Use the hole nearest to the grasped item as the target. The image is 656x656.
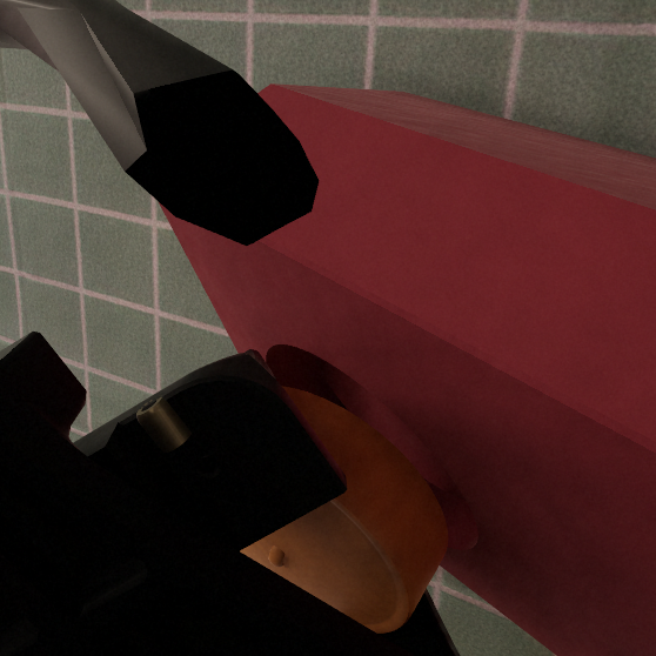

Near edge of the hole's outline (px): [396, 415]
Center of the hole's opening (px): [364, 450]

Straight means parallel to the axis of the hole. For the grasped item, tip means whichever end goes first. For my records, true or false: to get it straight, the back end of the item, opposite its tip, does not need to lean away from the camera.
False
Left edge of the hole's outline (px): [266, 355]

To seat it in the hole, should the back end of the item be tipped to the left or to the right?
left

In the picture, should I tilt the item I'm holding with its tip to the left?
No

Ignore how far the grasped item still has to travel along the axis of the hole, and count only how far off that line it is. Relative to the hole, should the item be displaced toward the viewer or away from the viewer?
Toward the viewer

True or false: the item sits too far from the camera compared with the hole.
True
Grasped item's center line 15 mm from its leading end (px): [295, 532]
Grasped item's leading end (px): [331, 485]
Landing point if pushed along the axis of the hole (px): [361, 452]
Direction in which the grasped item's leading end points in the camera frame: [0.52, -0.59, 0.62]
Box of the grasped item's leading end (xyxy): [228, 384, 448, 573]
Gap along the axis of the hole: 11.1 mm
